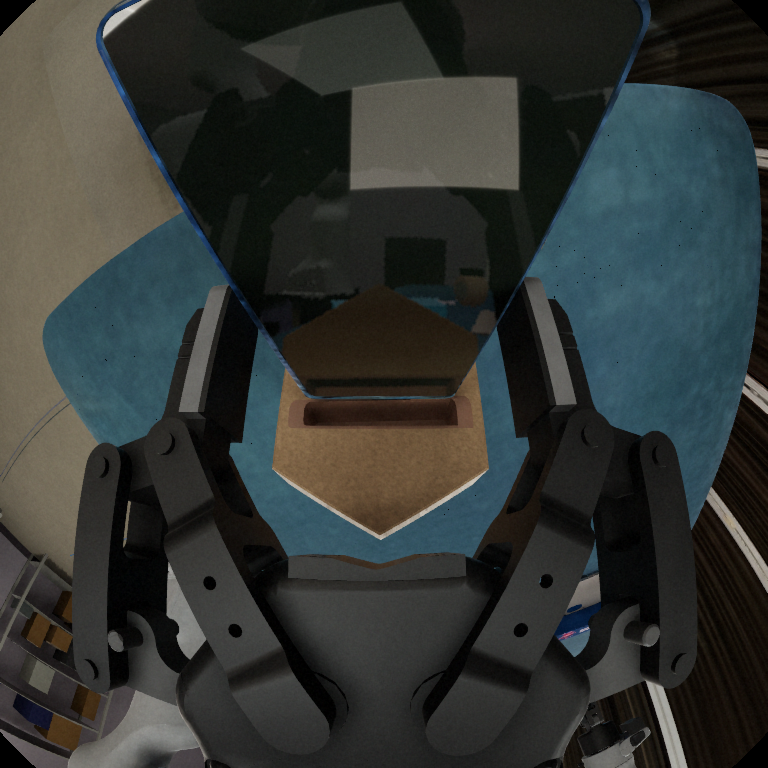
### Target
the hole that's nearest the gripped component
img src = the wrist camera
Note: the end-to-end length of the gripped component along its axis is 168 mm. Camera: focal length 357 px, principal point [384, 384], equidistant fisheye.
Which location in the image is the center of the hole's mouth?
[380, 412]
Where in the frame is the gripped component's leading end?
[378, 391]
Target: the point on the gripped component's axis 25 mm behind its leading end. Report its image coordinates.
[378, 373]
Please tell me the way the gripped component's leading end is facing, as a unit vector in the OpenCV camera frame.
[0.00, 0.33, 0.94]
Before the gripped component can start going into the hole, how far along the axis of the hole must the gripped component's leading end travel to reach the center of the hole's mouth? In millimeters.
6.2 mm
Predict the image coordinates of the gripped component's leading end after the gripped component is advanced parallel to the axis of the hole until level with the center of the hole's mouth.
[379, 397]
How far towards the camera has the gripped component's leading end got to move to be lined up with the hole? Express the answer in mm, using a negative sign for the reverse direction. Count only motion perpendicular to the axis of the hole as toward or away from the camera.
8.1
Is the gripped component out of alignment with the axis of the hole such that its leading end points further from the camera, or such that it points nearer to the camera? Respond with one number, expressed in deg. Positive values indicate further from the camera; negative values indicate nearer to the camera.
9.5
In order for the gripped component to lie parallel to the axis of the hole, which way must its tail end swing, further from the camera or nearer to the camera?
further
